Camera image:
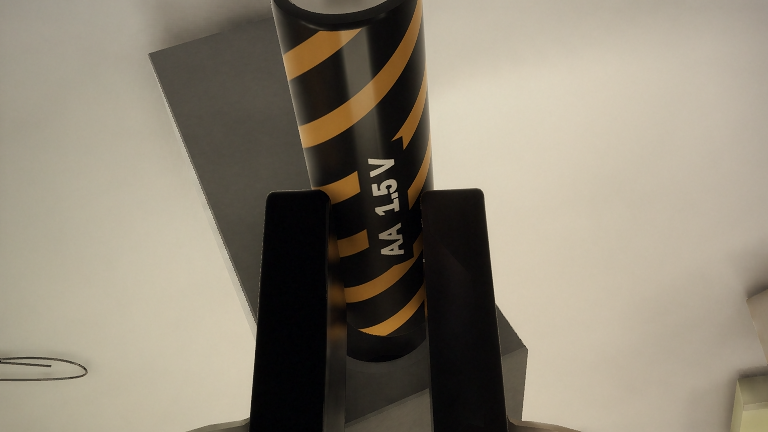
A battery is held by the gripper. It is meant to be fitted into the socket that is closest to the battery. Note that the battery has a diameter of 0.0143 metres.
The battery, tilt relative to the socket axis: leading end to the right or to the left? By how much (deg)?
1 degree right

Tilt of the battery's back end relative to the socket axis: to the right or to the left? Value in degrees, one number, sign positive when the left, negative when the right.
1

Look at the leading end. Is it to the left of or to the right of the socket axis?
Right

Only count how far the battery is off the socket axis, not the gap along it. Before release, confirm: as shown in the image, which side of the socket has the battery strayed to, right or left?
Right

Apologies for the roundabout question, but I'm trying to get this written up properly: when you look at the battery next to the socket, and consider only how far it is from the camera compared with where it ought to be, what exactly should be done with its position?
Move it farther from the camera

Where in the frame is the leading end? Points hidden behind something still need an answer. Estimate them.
[388, 296]

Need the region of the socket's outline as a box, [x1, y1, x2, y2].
[324, 273, 433, 362]

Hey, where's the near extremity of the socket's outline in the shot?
[384, 362]

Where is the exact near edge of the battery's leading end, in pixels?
[394, 338]

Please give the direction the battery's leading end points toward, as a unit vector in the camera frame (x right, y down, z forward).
[0.09, 0.68, 0.73]

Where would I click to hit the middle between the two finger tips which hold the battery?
[379, 222]

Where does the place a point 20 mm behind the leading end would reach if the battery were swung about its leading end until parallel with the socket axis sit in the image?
[376, 192]

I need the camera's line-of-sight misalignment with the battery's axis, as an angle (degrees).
38

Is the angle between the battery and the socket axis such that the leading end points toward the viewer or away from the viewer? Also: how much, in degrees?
1 degree away

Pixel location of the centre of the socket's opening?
[378, 316]

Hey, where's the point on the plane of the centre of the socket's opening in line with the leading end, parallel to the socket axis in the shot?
[392, 329]
